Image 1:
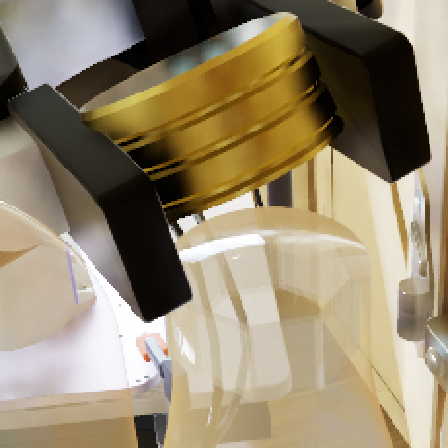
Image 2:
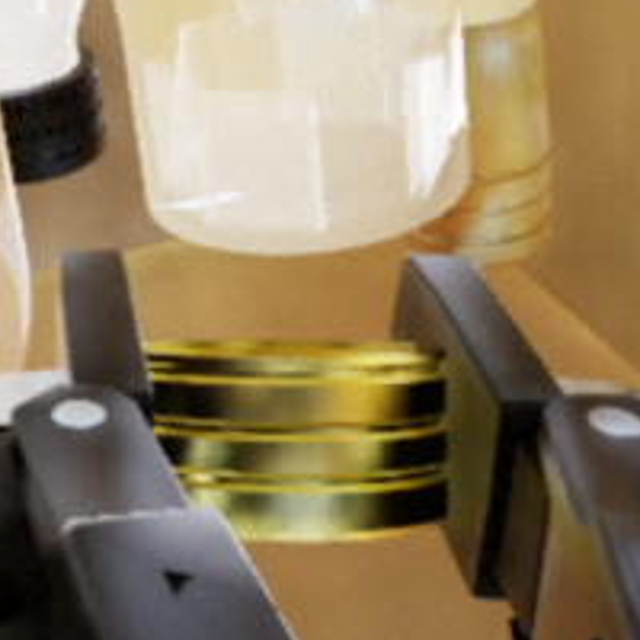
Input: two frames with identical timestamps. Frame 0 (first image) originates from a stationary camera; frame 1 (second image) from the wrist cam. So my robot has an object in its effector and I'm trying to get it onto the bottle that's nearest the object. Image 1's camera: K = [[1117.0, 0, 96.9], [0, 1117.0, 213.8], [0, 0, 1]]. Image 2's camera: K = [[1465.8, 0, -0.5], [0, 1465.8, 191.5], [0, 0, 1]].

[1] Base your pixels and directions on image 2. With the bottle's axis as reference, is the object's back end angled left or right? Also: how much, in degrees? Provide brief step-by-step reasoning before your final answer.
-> Leading end at (278, 346)
10 mm back along its center line: (280, 440)
If it were straight, that would be at (287, 424)
The difference has a component of 8.3 px left
At about 9.39 px/mm, that's 8.3 / 9.39 = 0.9 mm
Its back end leans asin(0.9 / 10) = 5° that way, so its leading end points right
Answer: 5° left
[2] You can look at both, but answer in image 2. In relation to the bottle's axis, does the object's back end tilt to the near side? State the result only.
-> Yes
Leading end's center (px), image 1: (232, 172)
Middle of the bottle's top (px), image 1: (264, 266)
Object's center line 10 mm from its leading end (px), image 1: (204, 110)
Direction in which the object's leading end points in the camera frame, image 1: [0.43, 0.88, 0.18]
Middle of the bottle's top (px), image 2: (304, 180)
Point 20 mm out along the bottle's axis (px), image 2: (320, 349)
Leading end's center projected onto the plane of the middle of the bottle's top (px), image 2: (261, 186)
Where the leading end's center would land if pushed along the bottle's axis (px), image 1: (240, 276)
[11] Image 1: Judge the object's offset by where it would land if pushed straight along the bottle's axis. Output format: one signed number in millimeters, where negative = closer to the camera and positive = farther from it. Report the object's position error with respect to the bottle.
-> -2.2
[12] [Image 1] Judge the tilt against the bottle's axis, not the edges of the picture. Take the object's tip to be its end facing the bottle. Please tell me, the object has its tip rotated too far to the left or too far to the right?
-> Too far to the right.
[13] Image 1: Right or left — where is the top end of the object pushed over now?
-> It is pushed over to the left.
